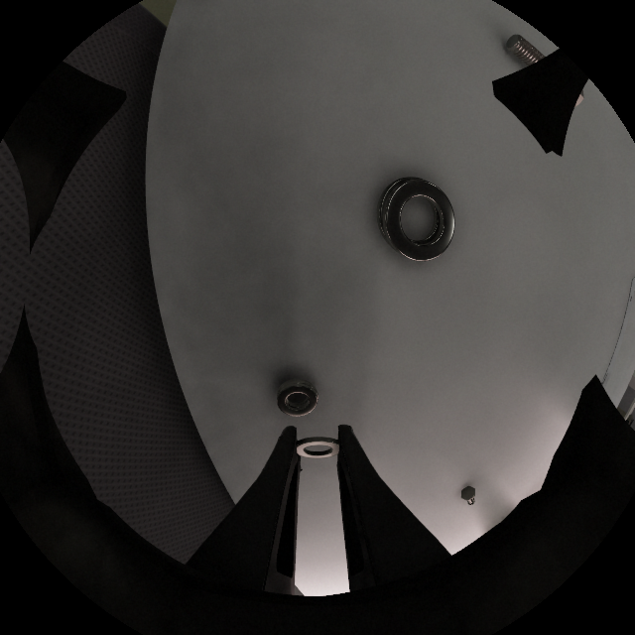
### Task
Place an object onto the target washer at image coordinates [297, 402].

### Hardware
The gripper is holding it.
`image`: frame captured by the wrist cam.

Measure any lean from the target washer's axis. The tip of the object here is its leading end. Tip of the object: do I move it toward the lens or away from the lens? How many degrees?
Away from the lens, 17°
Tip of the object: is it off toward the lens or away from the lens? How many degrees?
Toward the lens, 17°
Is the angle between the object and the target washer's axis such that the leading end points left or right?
Right
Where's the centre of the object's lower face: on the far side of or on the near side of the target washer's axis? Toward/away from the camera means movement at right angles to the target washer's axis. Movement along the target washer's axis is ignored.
Far side
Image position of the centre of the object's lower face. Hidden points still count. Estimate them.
(317, 446)
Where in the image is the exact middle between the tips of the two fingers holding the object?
(317, 434)
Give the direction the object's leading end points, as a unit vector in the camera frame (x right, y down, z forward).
[-0.02, -0.61, 0.79]
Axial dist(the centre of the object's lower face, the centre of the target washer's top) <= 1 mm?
No
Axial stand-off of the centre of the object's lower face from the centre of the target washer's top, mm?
27.5 mm
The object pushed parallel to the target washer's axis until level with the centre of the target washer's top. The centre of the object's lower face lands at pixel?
(310, 404)
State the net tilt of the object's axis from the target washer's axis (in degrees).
19°
